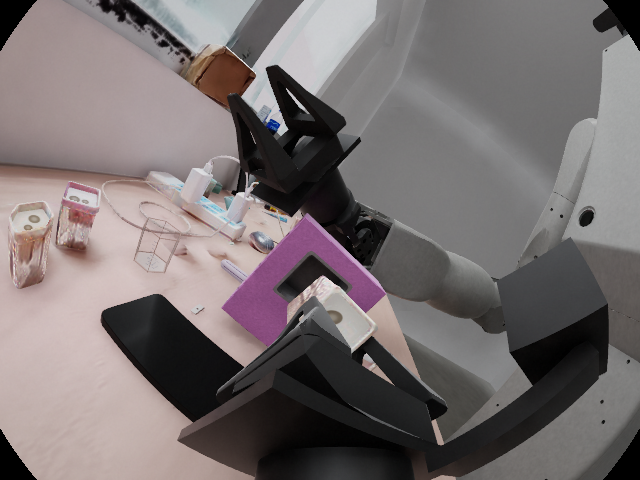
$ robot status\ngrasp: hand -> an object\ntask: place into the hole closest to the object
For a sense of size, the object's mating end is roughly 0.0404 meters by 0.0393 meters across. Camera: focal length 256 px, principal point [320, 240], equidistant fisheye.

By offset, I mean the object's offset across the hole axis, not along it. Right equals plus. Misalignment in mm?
6 mm

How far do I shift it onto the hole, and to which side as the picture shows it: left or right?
6 mm to the left

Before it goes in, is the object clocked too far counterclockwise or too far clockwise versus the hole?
clockwise

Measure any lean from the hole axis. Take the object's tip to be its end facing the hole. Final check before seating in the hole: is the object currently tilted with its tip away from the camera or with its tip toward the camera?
It is tilted with its tip 6° away from the camera.

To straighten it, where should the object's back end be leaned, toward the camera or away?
It should be leaned away from the camera.

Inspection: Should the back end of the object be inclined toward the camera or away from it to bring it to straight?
The back end should be inclined 6° away from the camera.

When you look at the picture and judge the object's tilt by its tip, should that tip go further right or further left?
The tip should go further right.

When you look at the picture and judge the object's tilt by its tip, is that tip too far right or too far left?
The tip is too far left.

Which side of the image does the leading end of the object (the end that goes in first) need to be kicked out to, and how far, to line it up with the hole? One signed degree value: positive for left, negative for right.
-9°

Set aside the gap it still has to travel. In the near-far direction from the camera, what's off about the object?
It's too far from the camera.

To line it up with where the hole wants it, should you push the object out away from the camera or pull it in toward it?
Pull in

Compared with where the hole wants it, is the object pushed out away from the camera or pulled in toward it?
Pushed out
